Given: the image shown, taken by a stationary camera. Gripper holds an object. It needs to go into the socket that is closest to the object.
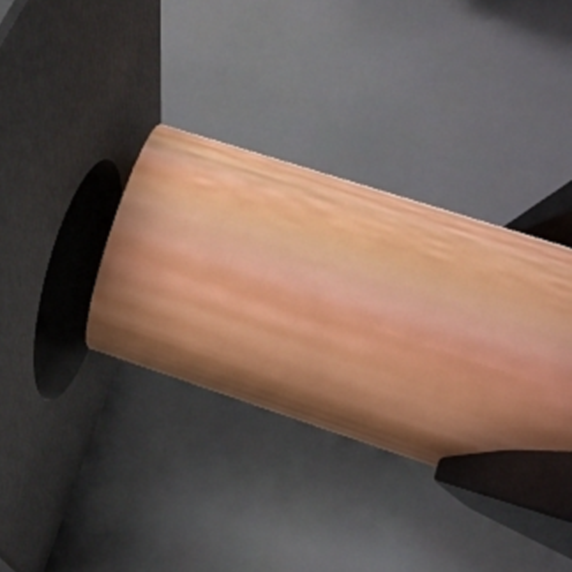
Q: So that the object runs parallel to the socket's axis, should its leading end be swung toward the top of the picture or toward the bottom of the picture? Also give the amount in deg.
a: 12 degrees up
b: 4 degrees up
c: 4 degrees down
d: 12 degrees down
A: c
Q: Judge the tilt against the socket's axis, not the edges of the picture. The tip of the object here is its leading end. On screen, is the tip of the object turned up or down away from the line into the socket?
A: up
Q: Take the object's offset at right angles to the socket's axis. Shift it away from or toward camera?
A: Toward
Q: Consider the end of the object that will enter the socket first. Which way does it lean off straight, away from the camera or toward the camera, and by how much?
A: Toward the camera, 6°
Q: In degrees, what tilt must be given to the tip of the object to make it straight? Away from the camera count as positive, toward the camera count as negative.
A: +6°
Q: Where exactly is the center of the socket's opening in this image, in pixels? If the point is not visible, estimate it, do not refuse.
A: (83, 281)
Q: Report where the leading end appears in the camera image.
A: (125, 237)
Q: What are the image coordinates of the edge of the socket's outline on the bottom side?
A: (54, 399)
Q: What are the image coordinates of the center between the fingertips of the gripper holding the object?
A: (484, 369)
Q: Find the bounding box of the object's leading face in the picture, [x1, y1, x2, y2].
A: [85, 124, 162, 347]
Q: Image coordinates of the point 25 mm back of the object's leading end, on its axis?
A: (253, 279)
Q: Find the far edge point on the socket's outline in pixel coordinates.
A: (110, 284)
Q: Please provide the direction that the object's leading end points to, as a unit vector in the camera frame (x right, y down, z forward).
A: [-0.94, -0.31, 0.11]
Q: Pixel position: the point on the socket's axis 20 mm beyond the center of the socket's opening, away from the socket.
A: (190, 308)
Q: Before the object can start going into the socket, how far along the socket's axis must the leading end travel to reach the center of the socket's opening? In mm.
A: 4.2 mm
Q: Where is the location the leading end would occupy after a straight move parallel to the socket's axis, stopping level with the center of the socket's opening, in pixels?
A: (104, 232)
